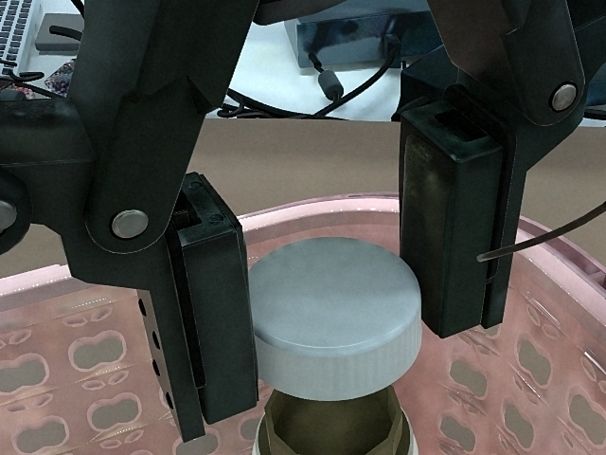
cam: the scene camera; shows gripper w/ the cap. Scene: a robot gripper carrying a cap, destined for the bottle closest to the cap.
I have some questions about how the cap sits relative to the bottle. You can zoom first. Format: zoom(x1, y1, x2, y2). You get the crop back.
zoom(230, 185, 500, 455)
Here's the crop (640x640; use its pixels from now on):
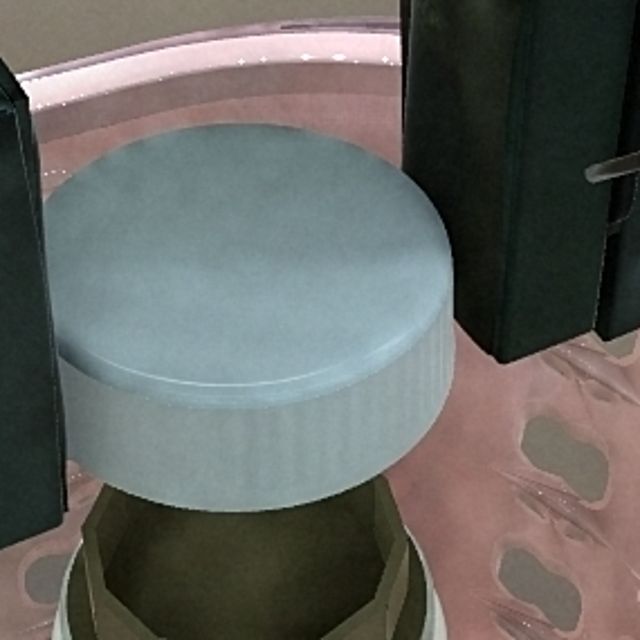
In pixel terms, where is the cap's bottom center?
[237, 352]
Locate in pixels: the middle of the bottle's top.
[243, 532]
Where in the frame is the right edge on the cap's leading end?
[452, 343]
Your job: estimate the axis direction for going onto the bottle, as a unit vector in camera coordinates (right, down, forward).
[0.06, 0.82, 0.57]
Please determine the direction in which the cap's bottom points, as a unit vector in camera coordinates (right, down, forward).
[0.05, 0.82, 0.57]
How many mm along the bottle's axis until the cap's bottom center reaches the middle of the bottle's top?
29.2 mm
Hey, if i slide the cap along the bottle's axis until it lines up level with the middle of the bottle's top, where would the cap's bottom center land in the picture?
[248, 571]
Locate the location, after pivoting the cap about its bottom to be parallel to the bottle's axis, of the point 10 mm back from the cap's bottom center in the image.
[233, 267]
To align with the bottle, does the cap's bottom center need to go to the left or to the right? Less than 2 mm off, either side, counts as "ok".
ok
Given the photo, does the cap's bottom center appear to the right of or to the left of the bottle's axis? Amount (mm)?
0.3 mm right
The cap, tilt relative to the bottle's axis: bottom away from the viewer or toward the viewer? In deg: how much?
0 degrees
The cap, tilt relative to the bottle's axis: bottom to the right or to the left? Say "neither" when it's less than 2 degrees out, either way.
neither
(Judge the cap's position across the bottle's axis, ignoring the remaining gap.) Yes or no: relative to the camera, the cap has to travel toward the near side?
No
